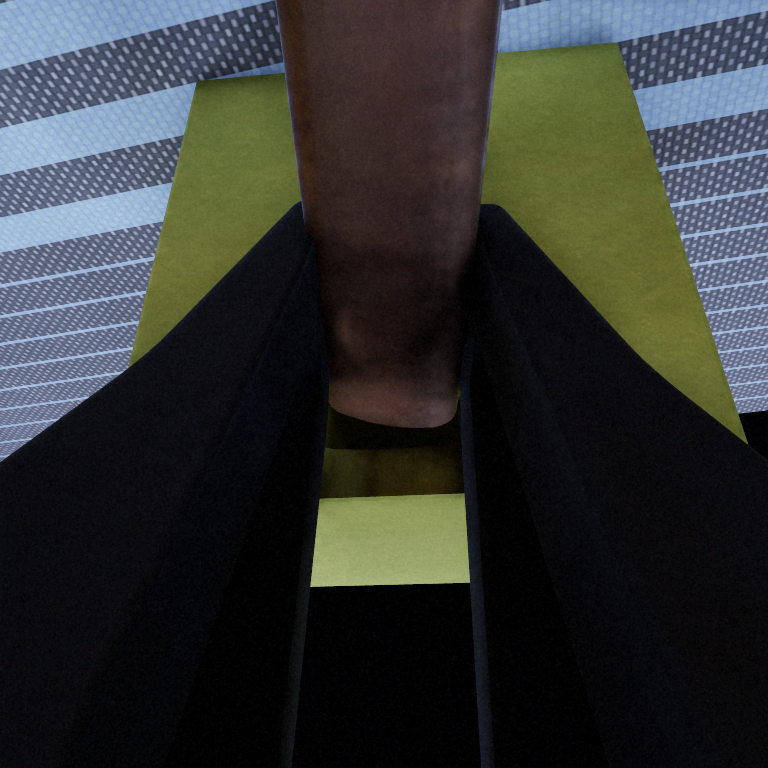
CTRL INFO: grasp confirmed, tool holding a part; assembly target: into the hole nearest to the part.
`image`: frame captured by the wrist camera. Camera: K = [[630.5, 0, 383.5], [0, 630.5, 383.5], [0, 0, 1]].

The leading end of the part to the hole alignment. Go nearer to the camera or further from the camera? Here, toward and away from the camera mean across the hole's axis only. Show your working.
Leading end at [393, 397], hole at [390, 392]
Gap along the axis ≈ 0.8 mm
Pushed straight in, it lands at [393, 399]
Its miss has a component of 8.3 px nearer to the camera
Scale that way ≈ 6.33 px/mm
Offset = 8.3 / 6.33 = 1.3 mm
Answer: Further
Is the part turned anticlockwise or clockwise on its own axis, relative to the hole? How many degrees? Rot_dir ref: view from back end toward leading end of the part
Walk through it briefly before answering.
Across its leading end, its midline runs from [342, 389] to [444, 404]
Matched to the hole, that would run from [341, 397] to [444, 396]
So it's rolled about 11° clockwise
Answer: Clockwise, 11°
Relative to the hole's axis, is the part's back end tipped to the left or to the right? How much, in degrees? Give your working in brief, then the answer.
Leading end at [393, 397]
30 mm back along its center line: [391, 220]
If it were straight, that would be at [366, 242]
The difference has a component of 28.8 px to the right
At about 10.44 px/mm, that's 28.8 / 10.44 = 2.8 mm
Its back end leans asin(2.8 / 30) = 5° that way, so its leading end points to the left
Answer: Right, 5°
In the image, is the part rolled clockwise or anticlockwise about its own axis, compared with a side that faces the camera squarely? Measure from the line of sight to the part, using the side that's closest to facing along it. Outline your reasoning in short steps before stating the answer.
Across its leading end, its midline runs from [342, 389] to [444, 404]
Square to the camera, that would run from [341, 397] to [444, 396]
So it's rolled about 11° clockwise
Answer: Clockwise
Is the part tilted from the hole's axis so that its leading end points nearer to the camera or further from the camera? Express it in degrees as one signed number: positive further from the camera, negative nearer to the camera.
-5
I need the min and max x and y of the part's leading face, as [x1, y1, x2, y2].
[341, 362, 444, 433]
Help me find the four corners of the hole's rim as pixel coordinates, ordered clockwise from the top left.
[312, 345], [468, 336], [477, 444], [305, 452]
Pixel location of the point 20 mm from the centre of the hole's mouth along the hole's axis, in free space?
[374, 302]
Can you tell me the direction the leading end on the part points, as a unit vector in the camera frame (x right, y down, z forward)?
[0.02, 0.59, 0.81]
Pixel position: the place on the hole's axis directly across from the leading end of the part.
[389, 389]
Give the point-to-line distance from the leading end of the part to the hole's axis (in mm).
1.3 mm
